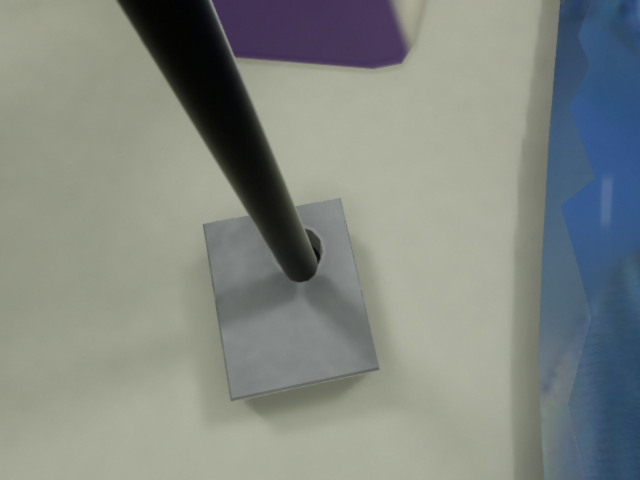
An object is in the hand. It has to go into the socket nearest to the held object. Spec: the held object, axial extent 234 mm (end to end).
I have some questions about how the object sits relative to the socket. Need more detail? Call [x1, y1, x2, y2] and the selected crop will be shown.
[230, 200, 400, 370]
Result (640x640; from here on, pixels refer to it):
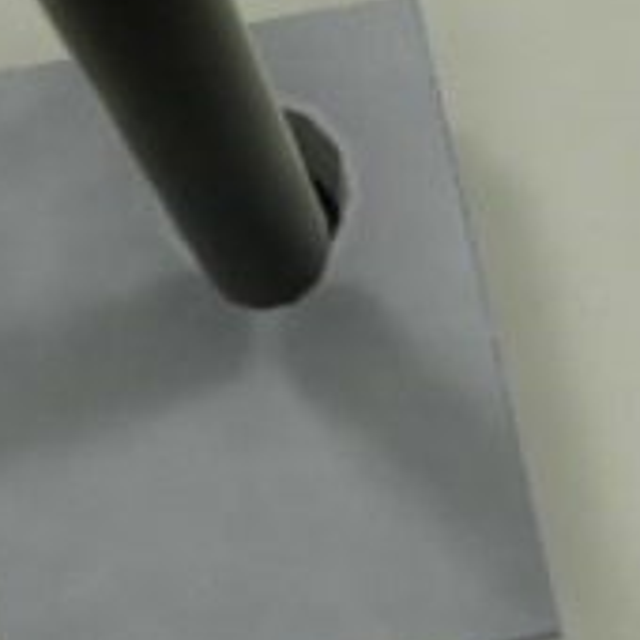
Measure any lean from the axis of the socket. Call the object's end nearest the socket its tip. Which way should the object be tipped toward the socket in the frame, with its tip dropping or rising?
rising
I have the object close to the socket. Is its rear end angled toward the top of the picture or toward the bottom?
Top
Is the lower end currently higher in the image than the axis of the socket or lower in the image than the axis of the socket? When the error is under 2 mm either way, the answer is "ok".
lower
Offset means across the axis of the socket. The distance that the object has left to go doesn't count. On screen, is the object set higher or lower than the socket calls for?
lower
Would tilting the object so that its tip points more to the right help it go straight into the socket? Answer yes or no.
no
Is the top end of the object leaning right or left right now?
Left
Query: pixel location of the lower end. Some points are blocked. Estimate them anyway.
[265, 246]
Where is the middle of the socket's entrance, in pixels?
[256, 189]
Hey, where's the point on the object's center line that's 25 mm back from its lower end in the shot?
[193, 104]
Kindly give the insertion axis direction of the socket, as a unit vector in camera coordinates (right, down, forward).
[-0.01, 0.26, 0.97]
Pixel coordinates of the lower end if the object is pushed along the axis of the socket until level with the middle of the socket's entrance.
[268, 281]
